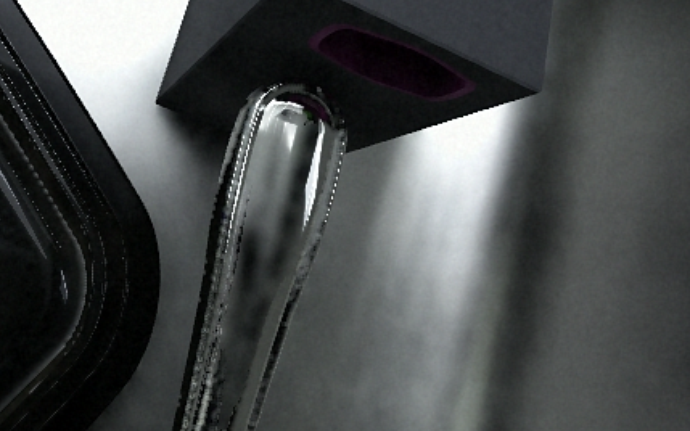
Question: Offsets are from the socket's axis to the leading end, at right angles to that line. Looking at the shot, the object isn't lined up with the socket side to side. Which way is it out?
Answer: Left

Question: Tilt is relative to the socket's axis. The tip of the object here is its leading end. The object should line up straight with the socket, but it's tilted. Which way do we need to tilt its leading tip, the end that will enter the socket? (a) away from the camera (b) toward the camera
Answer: a

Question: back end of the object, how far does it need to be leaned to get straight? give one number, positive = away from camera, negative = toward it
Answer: -4°

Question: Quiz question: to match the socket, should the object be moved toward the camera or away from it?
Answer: Toward it

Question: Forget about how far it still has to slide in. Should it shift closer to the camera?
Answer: Yes

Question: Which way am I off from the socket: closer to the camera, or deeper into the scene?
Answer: Deeper into the scene.
